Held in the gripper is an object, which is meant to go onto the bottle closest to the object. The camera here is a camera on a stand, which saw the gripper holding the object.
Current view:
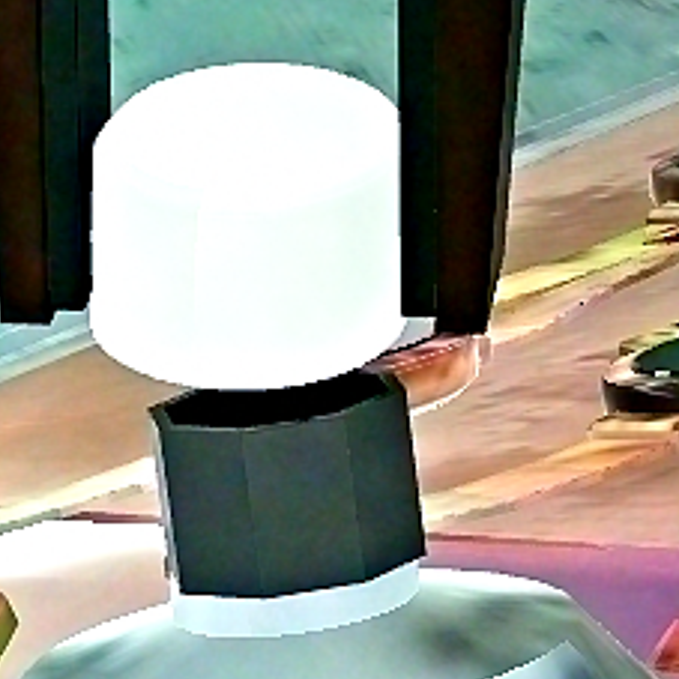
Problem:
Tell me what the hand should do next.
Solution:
Swing the object's tail end 6 degrees left and 17 degrees farther from the camera, pivoting on its leading end. Move the object 1.2 mm right and 4.3 mm closer to the camera. Then push it straight on.
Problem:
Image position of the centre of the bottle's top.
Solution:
[273, 399]
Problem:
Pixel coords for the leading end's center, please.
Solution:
[248, 313]
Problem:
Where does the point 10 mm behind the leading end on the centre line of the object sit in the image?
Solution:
[246, 212]
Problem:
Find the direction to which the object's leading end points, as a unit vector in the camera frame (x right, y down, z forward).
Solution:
[0.06, 0.83, 0.55]
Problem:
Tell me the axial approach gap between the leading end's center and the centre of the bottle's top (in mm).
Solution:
7.0
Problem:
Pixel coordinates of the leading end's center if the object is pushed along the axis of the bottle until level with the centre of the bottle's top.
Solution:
[258, 390]
